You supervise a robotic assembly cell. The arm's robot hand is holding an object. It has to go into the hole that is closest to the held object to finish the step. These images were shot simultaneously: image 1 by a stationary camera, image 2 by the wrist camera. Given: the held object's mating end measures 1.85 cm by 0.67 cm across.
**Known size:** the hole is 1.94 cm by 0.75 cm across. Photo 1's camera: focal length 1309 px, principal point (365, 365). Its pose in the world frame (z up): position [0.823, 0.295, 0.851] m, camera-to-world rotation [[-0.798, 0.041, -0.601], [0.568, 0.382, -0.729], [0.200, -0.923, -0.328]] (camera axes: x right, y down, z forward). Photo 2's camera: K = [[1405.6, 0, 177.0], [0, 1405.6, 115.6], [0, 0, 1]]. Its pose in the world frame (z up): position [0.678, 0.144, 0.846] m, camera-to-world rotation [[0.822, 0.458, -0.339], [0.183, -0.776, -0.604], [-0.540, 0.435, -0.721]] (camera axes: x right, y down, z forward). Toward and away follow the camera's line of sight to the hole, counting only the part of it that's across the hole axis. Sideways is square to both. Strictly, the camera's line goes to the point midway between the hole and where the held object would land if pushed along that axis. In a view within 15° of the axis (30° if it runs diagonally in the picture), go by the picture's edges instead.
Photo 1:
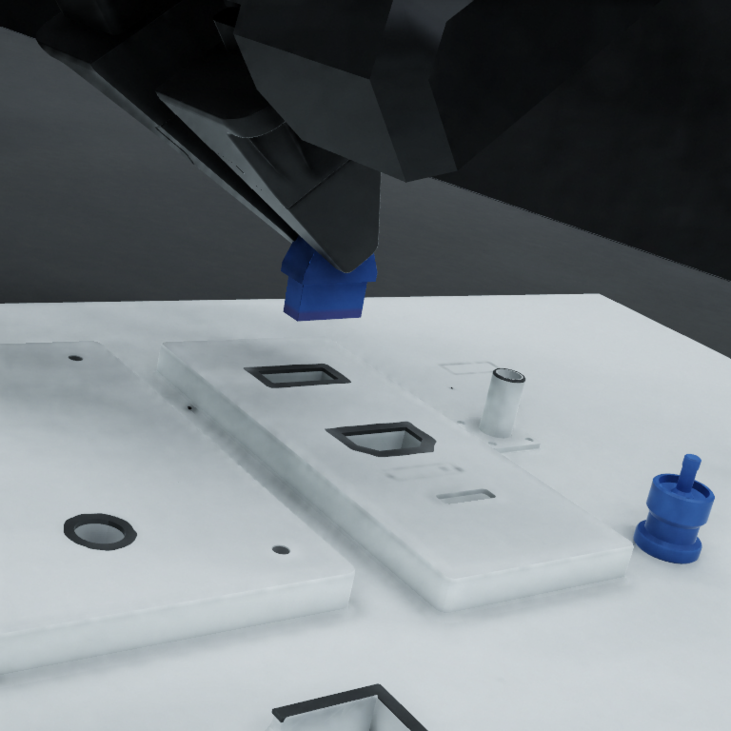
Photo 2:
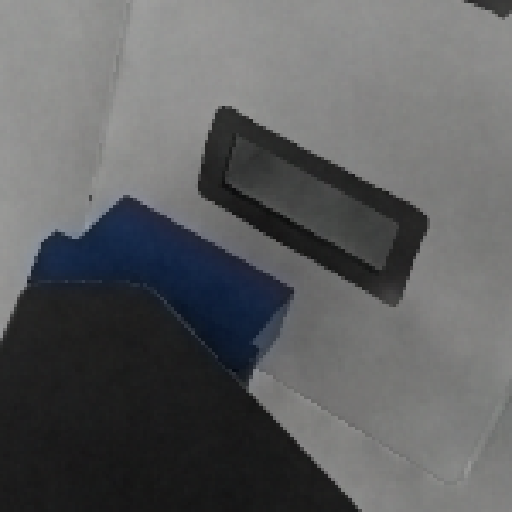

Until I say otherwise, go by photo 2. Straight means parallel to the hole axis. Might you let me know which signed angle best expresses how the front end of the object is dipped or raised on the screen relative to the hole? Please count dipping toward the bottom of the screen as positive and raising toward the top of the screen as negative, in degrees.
-1.9°

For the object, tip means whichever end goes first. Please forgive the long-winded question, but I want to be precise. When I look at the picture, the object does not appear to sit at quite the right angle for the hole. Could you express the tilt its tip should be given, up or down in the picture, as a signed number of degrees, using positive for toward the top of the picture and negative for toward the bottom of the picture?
-1.9°

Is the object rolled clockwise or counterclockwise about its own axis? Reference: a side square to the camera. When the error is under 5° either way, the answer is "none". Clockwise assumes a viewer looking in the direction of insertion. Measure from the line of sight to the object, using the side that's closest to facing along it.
Counterclockwise

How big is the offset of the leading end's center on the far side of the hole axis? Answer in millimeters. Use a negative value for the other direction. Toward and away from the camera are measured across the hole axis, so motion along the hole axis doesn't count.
0

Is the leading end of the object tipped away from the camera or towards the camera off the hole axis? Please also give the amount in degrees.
0.5° away
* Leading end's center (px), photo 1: (322, 314)
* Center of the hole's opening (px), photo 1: (298, 375)
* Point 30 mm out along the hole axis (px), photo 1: (321, 258)
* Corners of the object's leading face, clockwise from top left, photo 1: (282, 311), (346, 308), (361, 317), (297, 321)
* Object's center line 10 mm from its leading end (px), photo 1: (329, 275)
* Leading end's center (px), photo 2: (201, 265)
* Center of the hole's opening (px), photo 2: (306, 204)
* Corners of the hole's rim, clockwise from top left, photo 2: (234, 131), (400, 223), (380, 278), (219, 186)
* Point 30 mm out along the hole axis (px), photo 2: (141, 371)
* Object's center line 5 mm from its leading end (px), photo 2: (173, 295)
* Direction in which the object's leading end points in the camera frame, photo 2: [0.51, -0.45, 0.73]
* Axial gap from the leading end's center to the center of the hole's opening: 16 mm
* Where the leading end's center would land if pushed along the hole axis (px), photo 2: (284, 185)
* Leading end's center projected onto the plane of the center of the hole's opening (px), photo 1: (310, 376)
